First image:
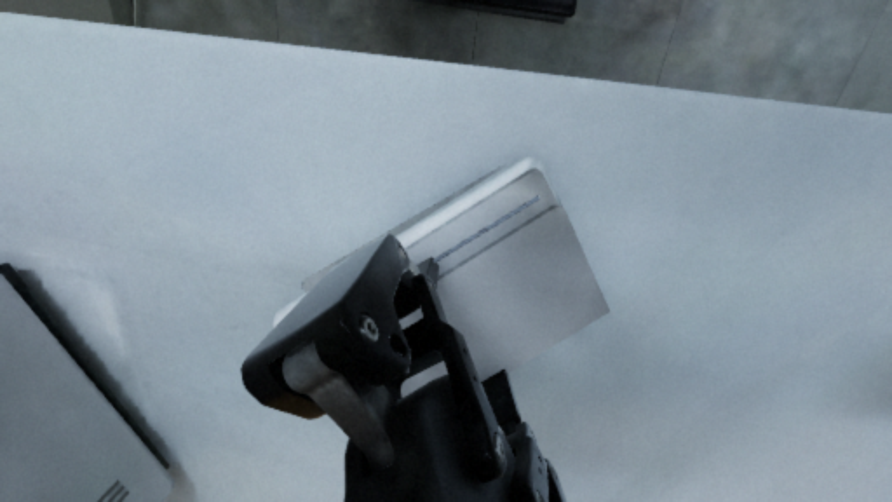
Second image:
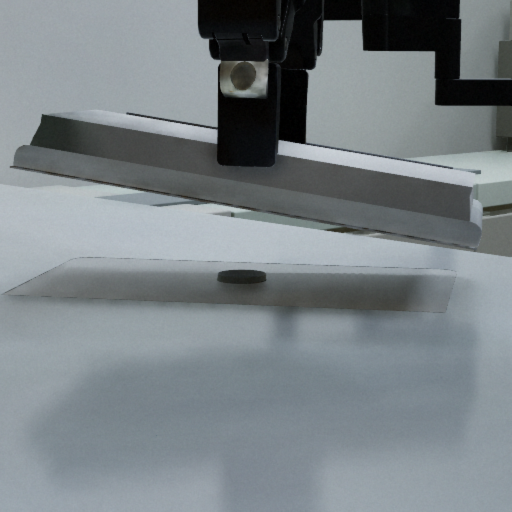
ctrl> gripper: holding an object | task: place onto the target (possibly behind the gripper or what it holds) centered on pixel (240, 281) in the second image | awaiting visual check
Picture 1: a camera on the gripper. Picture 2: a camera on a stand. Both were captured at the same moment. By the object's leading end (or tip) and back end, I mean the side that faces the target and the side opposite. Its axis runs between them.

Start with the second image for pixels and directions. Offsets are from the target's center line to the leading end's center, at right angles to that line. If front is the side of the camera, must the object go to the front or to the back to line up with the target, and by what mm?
To the back, 5.7 mm.
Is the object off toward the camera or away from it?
toward
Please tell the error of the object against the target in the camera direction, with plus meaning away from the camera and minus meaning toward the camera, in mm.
-5.7 mm
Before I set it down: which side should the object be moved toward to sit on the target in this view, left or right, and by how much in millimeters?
Left, 8.2 millimeters
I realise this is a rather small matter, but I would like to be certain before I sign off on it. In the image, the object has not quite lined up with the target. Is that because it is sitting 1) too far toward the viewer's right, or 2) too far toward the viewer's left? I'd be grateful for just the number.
1
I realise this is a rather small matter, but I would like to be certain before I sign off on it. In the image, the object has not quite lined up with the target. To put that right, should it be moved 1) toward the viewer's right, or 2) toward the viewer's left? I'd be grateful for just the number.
2
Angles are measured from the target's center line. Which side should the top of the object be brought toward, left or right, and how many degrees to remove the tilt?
Left, 9°
